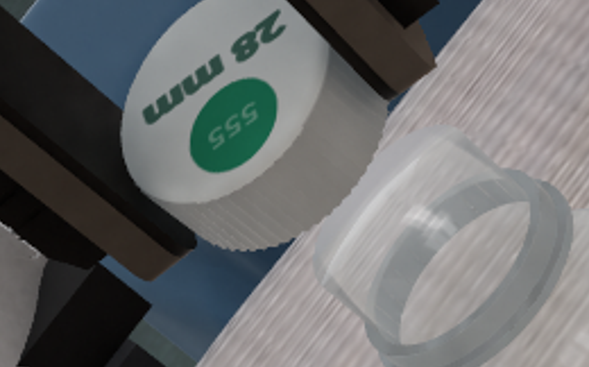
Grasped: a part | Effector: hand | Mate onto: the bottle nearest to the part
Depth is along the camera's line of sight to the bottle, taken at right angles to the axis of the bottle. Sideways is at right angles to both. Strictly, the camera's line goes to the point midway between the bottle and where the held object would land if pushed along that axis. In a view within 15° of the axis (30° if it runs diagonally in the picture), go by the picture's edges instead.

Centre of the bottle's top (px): [389, 207]
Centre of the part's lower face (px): [283, 138]
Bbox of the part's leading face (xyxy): [180, 28, 391, 252]
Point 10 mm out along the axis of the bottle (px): [335, 158]
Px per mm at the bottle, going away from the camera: 3.7
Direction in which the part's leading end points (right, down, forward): [0.50, 0.42, 0.75]
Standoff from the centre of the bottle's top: 0.0171 m
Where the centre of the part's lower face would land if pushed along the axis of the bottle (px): [377, 222]
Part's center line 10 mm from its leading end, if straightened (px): [225, 86]
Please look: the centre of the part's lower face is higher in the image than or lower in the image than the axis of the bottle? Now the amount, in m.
Lower, 0.0025 m
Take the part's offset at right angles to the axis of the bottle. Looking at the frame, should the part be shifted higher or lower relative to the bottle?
Higher
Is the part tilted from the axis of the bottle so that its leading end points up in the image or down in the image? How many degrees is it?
Up, 1.5°
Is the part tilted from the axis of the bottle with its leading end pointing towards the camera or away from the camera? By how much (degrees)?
Away, 17.2°
